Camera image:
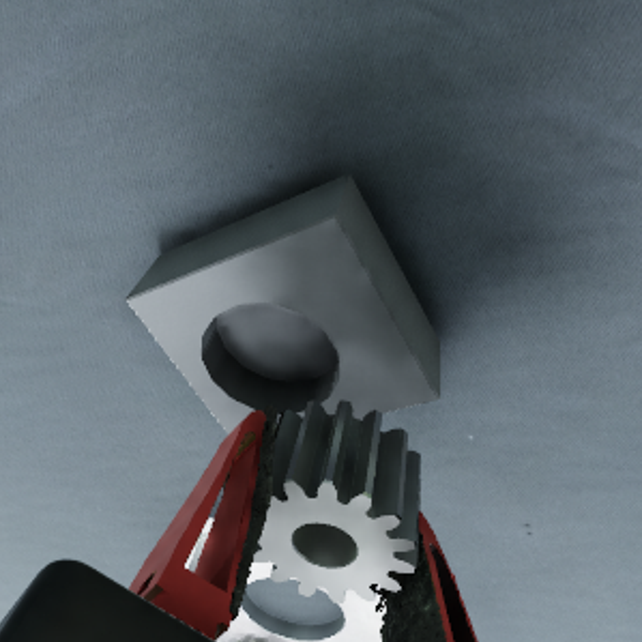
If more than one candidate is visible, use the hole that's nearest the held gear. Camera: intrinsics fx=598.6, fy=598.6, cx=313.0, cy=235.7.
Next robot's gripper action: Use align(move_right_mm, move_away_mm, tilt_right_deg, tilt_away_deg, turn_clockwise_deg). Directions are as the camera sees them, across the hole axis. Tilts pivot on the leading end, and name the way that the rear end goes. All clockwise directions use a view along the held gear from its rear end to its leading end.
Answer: align(-26.8, -1.3, 1, 1, 0)

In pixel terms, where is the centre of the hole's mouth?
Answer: (269,361)

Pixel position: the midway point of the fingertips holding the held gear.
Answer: (340,468)

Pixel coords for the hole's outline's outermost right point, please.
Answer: (338,380)

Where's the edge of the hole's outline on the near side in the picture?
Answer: (281,305)

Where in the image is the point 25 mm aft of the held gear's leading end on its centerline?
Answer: (324,544)

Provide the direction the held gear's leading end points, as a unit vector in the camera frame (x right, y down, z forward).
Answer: [0.19, -0.46, 0.87]

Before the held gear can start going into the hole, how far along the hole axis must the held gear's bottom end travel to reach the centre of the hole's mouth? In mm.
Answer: 27.1 mm

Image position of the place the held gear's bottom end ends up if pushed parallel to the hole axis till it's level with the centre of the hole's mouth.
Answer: (353,388)
